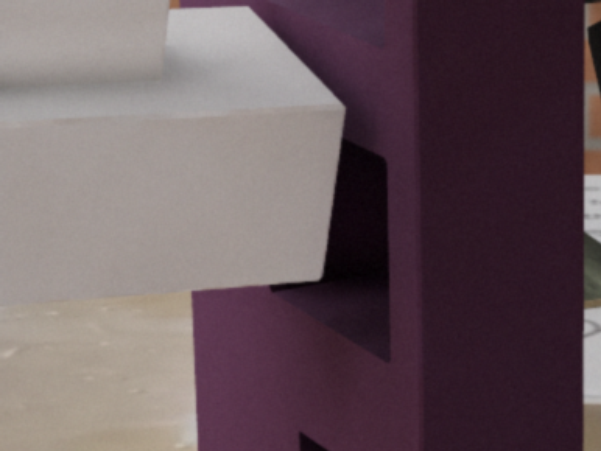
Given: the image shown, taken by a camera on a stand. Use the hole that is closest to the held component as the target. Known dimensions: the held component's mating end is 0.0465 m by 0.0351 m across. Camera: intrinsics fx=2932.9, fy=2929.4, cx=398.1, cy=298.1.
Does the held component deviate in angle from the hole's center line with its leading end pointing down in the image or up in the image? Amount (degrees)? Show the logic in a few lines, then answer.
Leading end at (286, 140)
50 mm back along its center line: (27, 156)
If it were straight, that would be at (32, 179)
The difference has a component of 24.6 px up in the image
At about 5.65 px/mm, that's 24.6 / 5.65 = 4.4 mm
Its rear end leans asin(4.4 / 50) = 5° that way, so its leading end points down in the image
Final answer: down, 5 degrees

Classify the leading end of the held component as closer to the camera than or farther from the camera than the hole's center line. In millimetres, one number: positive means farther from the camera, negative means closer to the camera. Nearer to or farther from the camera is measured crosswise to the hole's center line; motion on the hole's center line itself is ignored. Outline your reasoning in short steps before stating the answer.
Leading end at (286, 140), hole at (325, 228)
Gap along the axis ≈ 5.8 mm
Pushed straight in, it lands at (314, 136)
Its miss has a component of 4.1 px closer to the camera
Scale that way ≈ 2.3 px/mm
Offset = 4.1 / 2.3 = 1.8 mm
Final answer: -1.8

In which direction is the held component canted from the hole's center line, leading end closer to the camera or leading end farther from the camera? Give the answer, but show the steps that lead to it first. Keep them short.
Leading end at (286, 140)
50 mm back along its center line: (27, 156)
If it were straight, that would be at (32, 179)
The difference has a component of 2.6 px farther from the camera
At about 1.93 px/mm, that's 2.6 / 1.93 = 1.3 mm
Its rear end leans asin(1.3 / 50) = 1° that way, so its leading end points closer to the camera
Final answer: closer

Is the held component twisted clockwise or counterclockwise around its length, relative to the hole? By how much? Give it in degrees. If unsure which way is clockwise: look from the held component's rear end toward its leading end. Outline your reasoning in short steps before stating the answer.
Across its leading end, its midline runs from (275, 225) to (297, 53)
Matched to the hole, that would run from (282, 232) to (290, 47)
So it's rolled about 11° clockwise
Final answer: clockwise, 11 degrees

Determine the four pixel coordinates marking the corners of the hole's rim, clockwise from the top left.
(263, 99), (386, 159), (390, 365), (269, 291)
